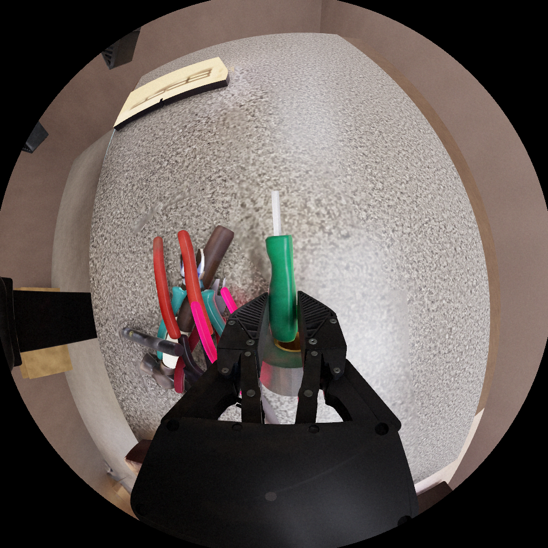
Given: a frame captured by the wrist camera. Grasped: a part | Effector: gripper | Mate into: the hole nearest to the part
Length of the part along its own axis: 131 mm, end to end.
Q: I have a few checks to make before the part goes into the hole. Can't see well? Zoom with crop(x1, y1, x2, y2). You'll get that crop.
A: crop(230, 230, 350, 350)
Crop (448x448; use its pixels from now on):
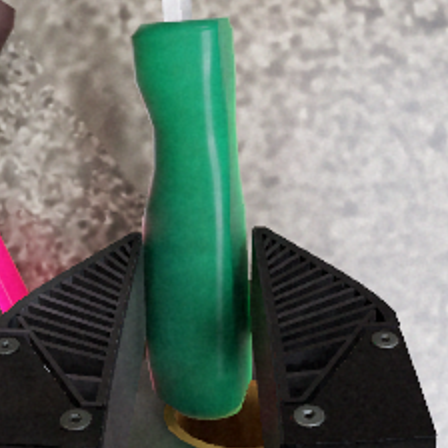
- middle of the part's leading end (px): (207, 408)
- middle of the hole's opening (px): (233, 414)
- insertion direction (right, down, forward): [0.06, 0.95, 0.31]
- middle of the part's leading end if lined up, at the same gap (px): (233, 407)
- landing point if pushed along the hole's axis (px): (207, 414)

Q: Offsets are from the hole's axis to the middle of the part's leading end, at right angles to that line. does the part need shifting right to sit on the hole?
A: yes

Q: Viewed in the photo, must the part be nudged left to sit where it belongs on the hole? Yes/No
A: No

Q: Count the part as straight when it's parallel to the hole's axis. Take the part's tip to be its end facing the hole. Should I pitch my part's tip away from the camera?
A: Yes.

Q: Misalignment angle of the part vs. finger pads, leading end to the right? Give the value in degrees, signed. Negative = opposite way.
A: 2

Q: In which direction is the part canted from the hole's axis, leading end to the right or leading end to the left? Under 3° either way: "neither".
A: neither

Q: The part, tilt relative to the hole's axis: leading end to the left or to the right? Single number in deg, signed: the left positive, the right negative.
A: -1
